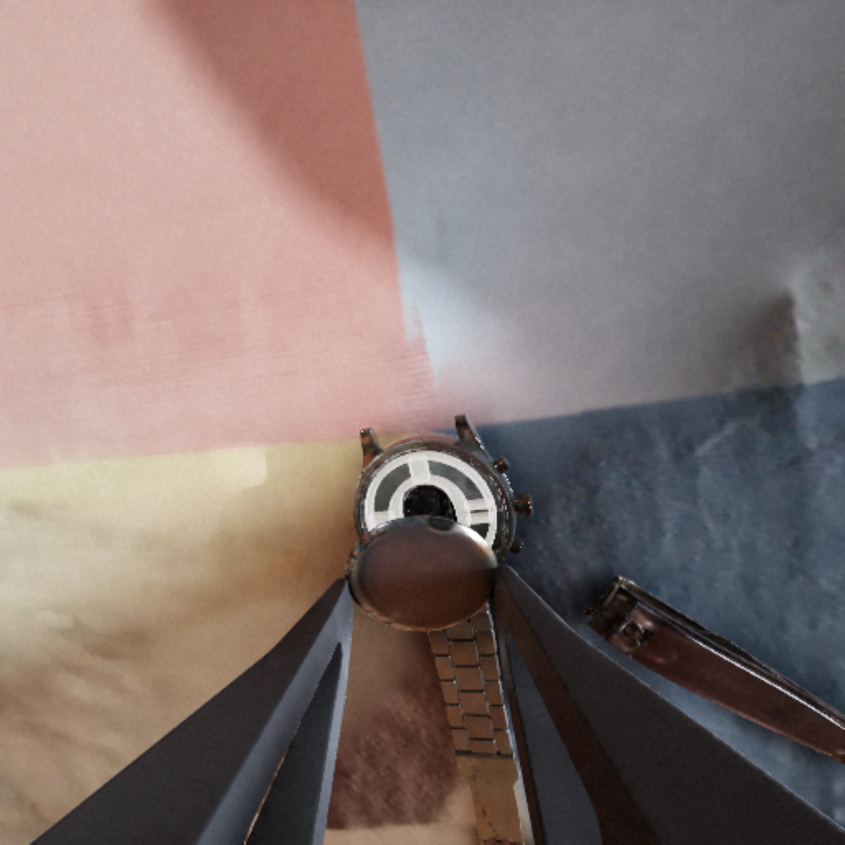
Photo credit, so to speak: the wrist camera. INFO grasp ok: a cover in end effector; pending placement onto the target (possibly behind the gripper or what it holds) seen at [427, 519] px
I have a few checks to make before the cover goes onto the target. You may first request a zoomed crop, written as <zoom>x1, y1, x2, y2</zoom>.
<zoom>350, 390, 650, 690</zoom>
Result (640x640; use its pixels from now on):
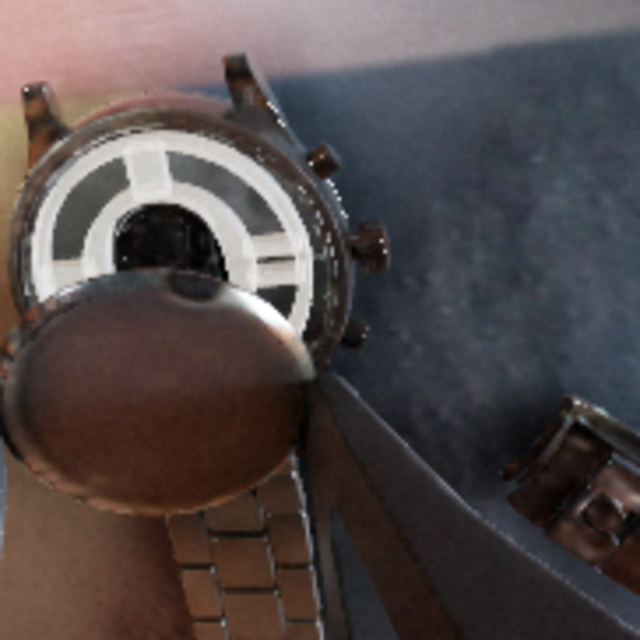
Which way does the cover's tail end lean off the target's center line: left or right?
Right
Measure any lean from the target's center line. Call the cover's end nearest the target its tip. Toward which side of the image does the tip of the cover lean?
Left
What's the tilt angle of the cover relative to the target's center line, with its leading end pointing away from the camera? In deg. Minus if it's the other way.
-8
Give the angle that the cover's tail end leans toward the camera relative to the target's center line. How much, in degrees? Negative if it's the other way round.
-8
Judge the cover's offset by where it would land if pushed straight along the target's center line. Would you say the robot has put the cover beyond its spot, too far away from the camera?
Yes
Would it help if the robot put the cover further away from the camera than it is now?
No
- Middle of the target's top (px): (166, 276)
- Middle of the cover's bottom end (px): (153, 394)
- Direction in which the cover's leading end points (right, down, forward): [0.00, -0.43, 0.90]
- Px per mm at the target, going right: 8.1
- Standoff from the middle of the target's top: 6.4 mm
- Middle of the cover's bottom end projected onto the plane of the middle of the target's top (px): (163, 365)
